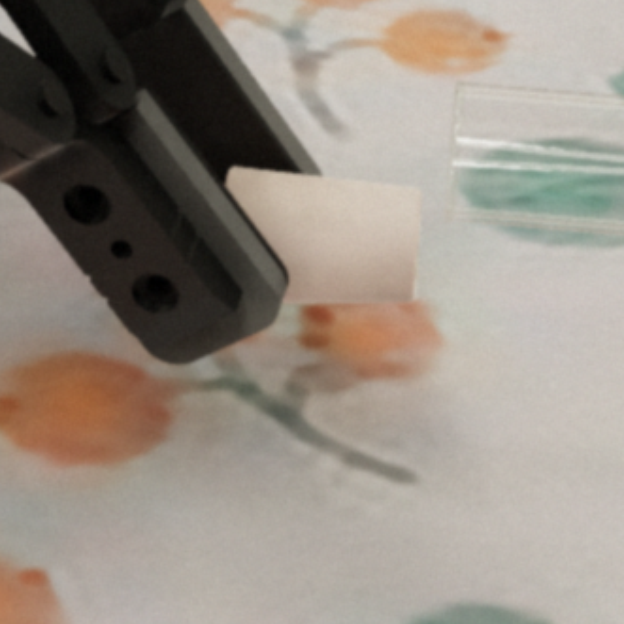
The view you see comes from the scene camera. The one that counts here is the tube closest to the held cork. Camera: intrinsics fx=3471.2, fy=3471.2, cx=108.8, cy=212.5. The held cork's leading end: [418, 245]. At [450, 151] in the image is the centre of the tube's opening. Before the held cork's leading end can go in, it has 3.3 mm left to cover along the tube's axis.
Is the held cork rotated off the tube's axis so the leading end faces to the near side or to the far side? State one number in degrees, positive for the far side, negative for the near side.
-1.5

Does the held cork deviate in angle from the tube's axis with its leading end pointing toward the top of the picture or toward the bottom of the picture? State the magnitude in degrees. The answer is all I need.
1.8° up

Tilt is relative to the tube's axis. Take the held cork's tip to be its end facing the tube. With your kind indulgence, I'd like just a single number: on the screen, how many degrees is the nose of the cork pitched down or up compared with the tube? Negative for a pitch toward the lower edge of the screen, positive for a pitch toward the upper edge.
+1.8°

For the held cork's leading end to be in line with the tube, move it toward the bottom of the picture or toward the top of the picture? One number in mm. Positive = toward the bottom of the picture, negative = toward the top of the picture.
-13.5
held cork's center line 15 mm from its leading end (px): [311, 239]
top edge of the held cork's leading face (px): [421, 187]
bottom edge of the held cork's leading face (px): [415, 303]
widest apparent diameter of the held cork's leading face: 115 px
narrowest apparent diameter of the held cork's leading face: 3 px
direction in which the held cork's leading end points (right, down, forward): [0.99, 0.05, -0.11]
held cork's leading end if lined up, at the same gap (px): [426, 149]
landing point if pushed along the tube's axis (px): [442, 247]
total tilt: 2.3°
